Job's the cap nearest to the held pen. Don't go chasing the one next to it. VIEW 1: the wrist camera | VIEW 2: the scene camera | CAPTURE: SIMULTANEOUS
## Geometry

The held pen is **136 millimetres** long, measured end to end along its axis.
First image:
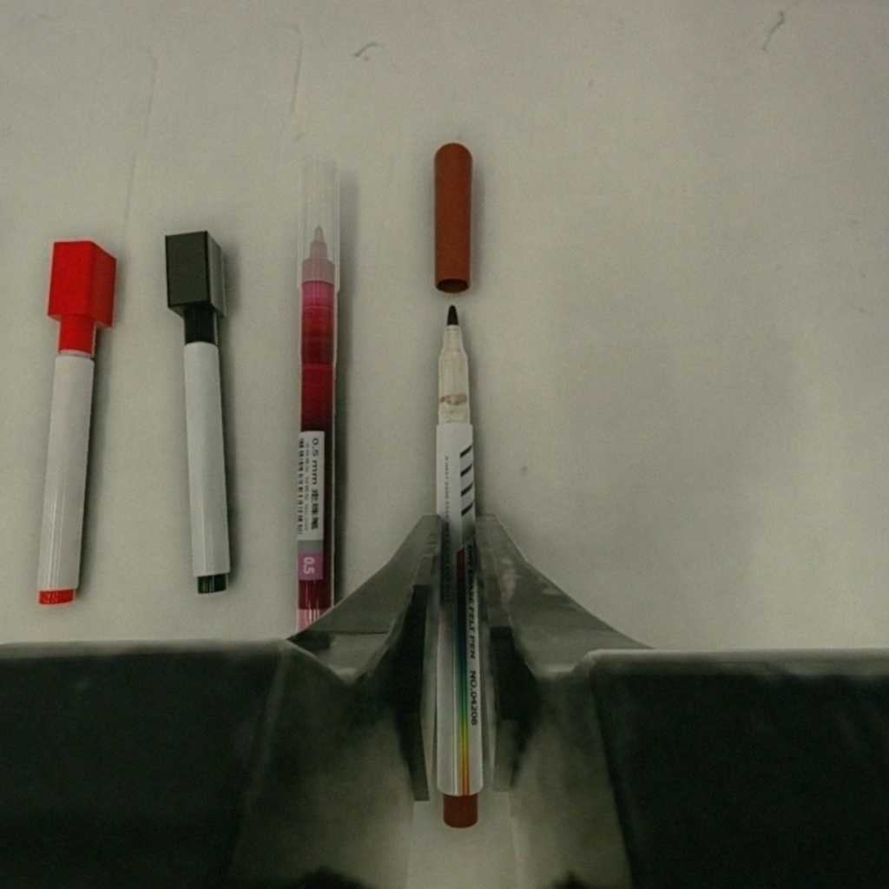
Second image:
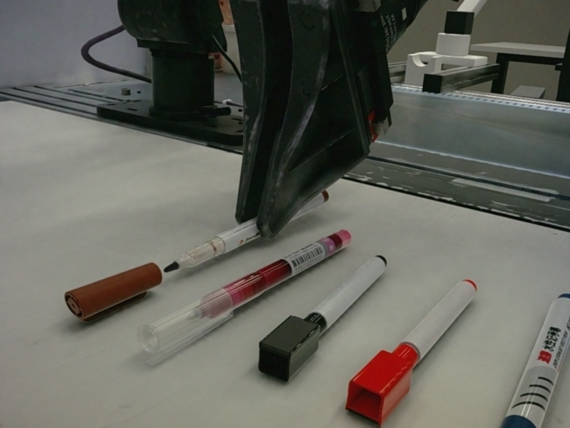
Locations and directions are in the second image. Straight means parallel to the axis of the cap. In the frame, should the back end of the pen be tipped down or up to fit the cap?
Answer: down
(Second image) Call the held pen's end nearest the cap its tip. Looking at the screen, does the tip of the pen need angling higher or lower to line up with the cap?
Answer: Higher
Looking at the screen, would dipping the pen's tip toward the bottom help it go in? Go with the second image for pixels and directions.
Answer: No
